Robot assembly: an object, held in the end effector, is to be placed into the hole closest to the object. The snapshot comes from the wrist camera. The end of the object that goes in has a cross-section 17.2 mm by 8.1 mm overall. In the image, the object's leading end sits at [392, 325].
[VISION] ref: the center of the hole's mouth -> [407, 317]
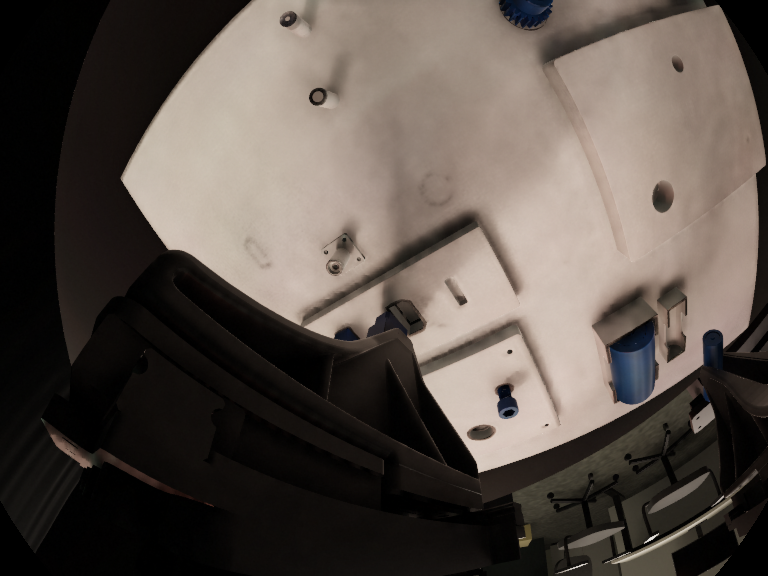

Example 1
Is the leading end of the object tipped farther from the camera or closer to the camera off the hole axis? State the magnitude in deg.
0°

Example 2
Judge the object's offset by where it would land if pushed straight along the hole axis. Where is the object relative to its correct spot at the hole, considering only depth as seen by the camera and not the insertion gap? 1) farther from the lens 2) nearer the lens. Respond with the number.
1

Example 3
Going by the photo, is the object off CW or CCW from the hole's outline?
It's off 5° CCW.

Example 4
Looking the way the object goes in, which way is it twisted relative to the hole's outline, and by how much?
Counterclockwise, 5°

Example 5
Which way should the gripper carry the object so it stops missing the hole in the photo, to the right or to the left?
It should carry it to the right.
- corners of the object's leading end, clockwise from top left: [376, 317], [388, 309], [409, 332], [397, 339]
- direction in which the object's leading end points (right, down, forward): [0.11, -0.48, 0.87]

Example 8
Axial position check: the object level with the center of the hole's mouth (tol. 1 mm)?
no
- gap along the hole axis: 4 mm
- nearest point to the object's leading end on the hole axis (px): [407, 322]
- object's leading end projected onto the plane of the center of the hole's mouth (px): [393, 320]
